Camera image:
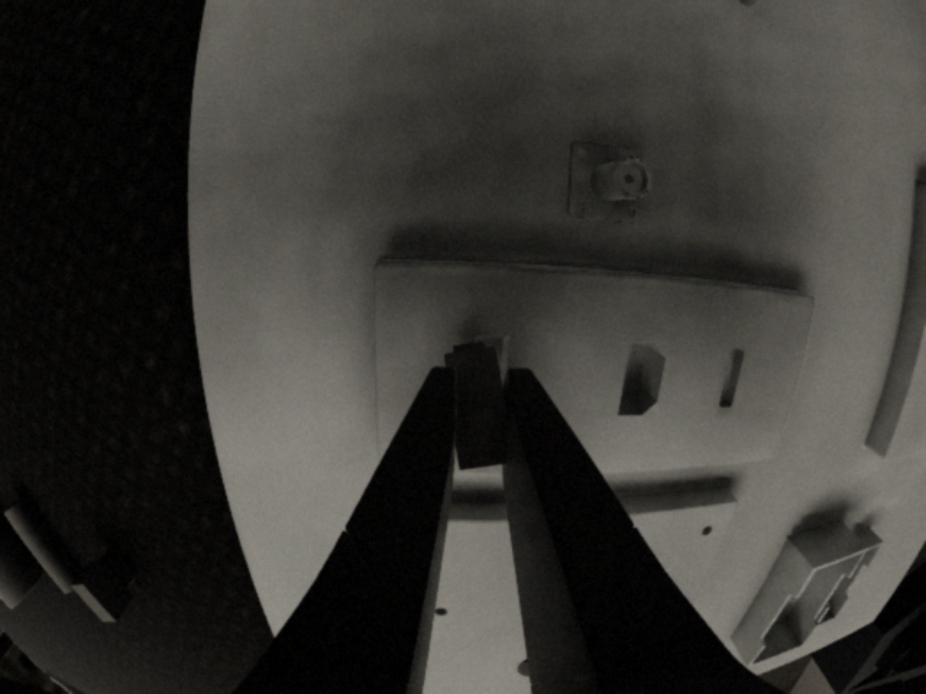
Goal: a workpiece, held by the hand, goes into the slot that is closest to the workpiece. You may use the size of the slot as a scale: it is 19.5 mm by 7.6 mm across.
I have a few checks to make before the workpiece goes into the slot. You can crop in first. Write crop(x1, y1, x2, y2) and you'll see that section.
crop(390, 320, 550, 480)
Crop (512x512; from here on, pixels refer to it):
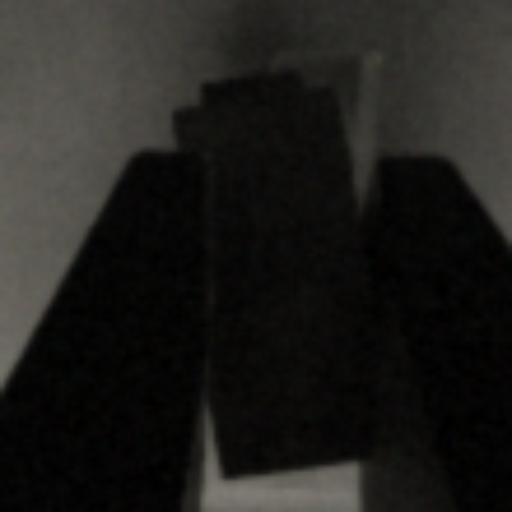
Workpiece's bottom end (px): [268, 206]
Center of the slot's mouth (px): [319, 188]
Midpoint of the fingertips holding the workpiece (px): [267, 212]
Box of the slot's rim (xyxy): [257, 51, 383, 315]
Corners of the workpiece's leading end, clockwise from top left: [200, 83], [299, 69], [332, 320], [239, 333]
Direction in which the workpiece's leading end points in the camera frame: [-0.03, -0.28, 0.96]
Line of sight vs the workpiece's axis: 21°
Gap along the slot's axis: 3 mm
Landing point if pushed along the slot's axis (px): [266, 191]
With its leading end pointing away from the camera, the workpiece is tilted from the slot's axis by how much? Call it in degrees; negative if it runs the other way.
+1
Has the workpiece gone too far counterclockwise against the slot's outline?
Yes
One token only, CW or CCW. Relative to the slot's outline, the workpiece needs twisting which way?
CW
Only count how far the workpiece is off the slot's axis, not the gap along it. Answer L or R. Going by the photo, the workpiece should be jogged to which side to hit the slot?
R
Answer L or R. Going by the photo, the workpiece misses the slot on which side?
L
